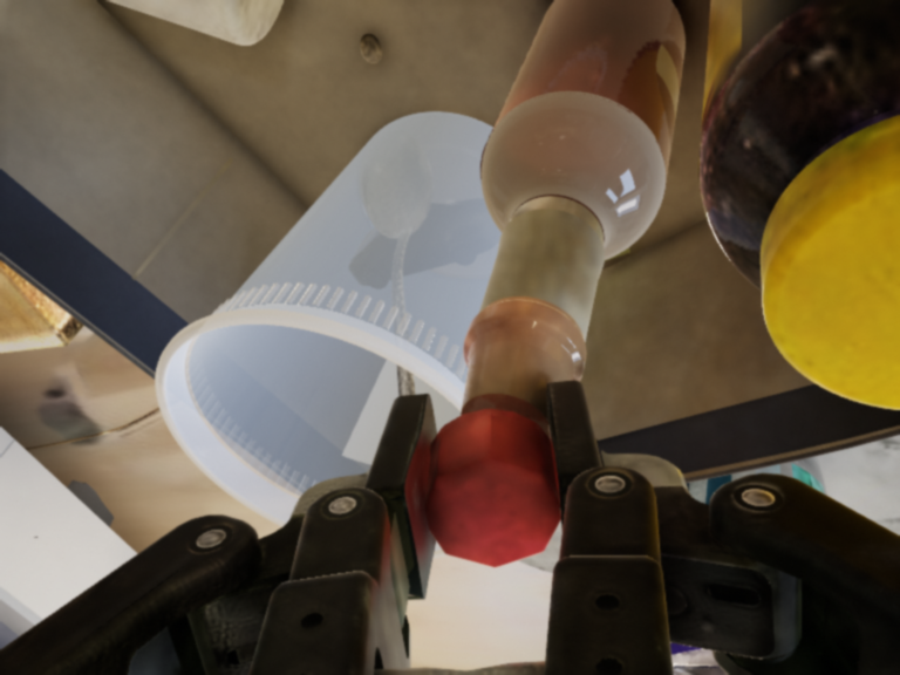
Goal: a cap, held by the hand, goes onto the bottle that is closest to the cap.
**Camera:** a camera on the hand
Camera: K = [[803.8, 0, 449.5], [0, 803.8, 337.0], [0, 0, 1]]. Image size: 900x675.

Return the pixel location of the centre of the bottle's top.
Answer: x=505, y=425
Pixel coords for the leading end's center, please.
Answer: x=491, y=462
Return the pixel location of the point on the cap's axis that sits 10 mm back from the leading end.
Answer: x=491, y=498
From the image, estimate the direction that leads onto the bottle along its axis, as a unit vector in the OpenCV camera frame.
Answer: [0.26, -0.68, 0.68]
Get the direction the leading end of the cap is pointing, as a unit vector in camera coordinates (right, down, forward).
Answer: [0.04, -0.50, 0.86]
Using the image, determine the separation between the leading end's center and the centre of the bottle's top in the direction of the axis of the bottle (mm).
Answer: 9.6
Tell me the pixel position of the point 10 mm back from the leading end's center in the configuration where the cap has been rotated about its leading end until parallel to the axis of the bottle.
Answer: x=479, y=506
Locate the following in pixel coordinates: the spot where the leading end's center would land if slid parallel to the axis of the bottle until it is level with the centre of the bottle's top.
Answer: x=502, y=423
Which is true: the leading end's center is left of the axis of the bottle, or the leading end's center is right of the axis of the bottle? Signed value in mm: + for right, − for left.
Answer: -0.5
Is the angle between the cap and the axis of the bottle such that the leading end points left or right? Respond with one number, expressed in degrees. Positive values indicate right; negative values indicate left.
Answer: -10
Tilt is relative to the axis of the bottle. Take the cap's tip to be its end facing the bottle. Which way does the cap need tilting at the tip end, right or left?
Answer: Right
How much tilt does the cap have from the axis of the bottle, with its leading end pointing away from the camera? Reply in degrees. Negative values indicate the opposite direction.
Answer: 16
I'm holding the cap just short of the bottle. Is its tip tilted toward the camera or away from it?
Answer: Away from the camera.
